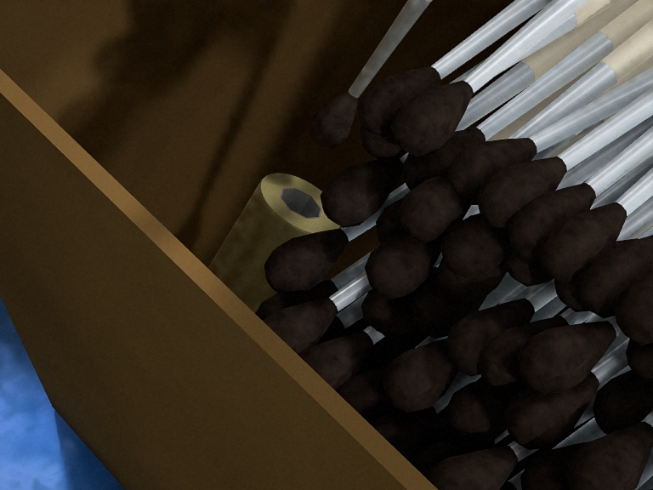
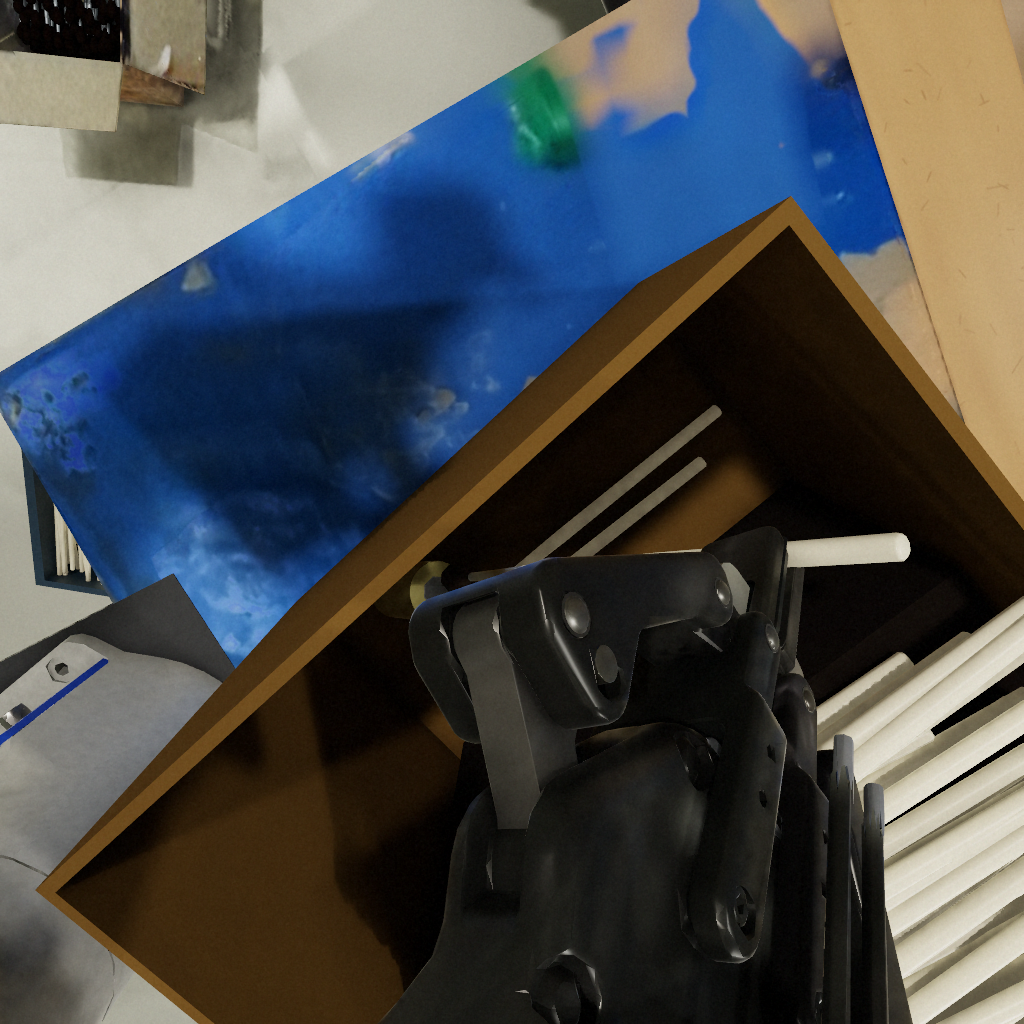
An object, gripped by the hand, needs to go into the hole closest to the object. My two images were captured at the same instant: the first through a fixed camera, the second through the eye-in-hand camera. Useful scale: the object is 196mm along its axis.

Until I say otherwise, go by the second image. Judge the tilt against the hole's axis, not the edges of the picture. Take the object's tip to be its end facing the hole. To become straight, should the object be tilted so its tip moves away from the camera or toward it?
It should be tilted so its tip moves away from the camera.
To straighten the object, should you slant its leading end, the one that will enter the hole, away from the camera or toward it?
away
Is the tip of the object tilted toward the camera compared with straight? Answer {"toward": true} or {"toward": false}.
{"toward": true}
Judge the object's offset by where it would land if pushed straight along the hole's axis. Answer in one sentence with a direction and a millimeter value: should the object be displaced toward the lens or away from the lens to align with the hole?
It should be displaced 4.3 mm away from the lens.
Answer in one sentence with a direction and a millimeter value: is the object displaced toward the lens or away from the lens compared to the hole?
It is displaced 4.3 mm toward the lens.
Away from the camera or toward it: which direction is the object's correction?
Away from the camera.
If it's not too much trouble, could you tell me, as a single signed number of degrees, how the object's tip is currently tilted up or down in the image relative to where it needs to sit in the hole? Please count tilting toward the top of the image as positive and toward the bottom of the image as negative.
-2°
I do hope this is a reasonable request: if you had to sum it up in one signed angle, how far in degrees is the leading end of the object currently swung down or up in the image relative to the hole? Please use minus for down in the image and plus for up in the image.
-2°
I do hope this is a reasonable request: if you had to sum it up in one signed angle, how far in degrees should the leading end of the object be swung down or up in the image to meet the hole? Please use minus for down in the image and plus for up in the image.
+2°
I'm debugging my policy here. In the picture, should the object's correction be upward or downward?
Downward
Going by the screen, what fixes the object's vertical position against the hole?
Bring it lower
